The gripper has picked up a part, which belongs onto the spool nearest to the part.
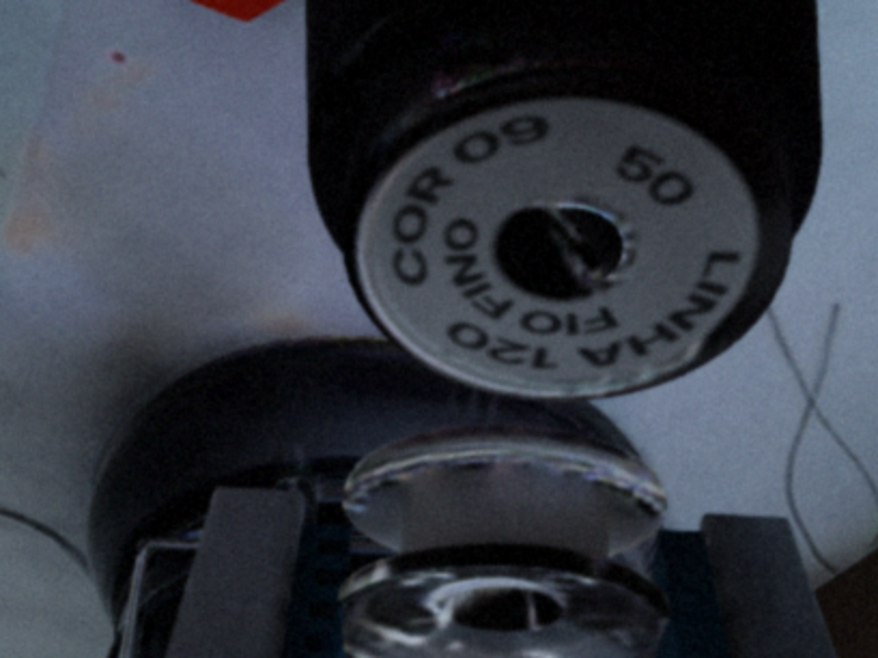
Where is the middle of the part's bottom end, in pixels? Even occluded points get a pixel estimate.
x=504, y=495
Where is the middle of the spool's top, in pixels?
x=567, y=249
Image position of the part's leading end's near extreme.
x=501, y=422
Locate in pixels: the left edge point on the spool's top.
x=340, y=251
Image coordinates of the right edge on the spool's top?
x=793, y=248
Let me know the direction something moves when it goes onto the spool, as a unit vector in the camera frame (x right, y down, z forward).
[0.01, -0.77, 0.64]
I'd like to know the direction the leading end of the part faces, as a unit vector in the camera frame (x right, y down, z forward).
[0.02, -0.91, 0.41]
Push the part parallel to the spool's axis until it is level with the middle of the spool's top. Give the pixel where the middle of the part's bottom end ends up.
x=506, y=273
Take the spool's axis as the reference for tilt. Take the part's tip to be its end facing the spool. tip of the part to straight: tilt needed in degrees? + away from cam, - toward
+16°
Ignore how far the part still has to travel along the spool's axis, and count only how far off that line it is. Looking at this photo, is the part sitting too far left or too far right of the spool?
It's sitting too far left.
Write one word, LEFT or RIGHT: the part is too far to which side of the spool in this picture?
LEFT
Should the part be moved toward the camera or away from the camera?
toward the camera
